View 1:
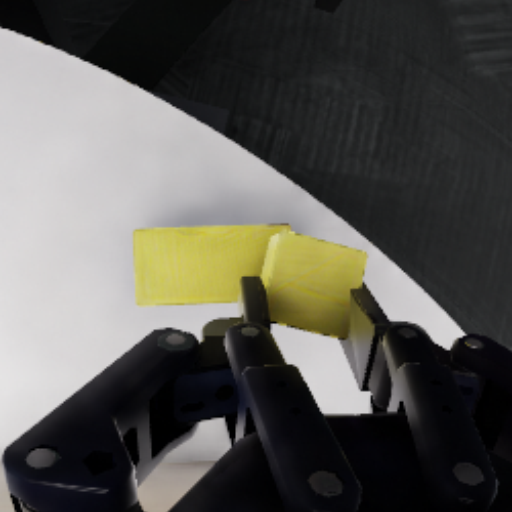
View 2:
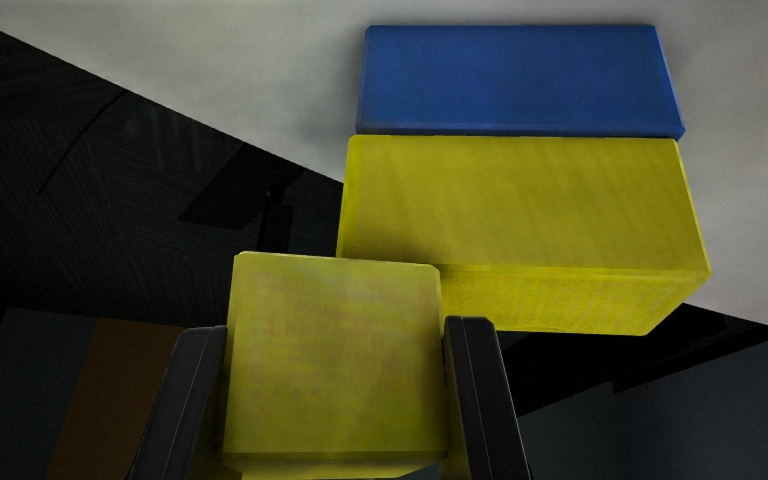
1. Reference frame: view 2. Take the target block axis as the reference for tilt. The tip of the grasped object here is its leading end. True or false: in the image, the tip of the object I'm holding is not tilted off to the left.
False
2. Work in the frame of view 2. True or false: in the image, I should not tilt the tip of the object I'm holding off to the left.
True
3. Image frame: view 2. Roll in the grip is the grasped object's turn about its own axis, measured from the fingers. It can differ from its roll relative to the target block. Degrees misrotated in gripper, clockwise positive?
+12°
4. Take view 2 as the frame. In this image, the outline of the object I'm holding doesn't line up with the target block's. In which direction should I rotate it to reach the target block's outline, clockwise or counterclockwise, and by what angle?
Counterclockwise, 16°.
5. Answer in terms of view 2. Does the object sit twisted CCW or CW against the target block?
It sits twisted 16° CW.
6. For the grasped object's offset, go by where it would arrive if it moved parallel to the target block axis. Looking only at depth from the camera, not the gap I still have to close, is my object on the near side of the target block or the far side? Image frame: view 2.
It's on the near side.
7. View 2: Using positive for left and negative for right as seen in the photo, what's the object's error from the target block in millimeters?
+31.2 mm
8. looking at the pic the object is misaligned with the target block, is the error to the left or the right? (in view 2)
to the left
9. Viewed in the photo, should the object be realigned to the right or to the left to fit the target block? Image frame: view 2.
Right
